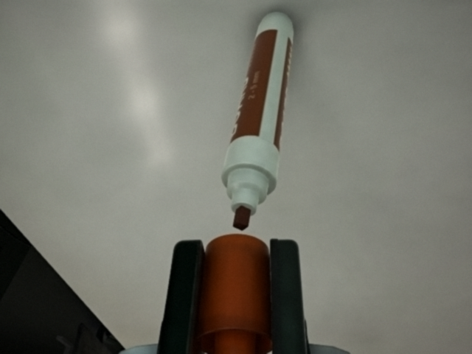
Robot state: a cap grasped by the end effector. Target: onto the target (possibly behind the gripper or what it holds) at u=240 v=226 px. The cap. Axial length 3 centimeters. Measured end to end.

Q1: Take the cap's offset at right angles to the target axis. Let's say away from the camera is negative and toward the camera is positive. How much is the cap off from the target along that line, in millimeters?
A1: -1.9 mm
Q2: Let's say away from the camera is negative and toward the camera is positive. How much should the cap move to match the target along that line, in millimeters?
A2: +1.9 mm
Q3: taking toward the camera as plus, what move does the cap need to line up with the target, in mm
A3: +1.9 mm
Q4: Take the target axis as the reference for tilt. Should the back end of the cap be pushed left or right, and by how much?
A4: Left, 8°
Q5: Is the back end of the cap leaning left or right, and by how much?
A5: Right, 8°
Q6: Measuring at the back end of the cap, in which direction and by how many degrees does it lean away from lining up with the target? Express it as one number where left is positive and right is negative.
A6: -8°
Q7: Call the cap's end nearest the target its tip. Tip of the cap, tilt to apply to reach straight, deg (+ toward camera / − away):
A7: 4°
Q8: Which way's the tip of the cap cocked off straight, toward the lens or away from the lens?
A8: Away
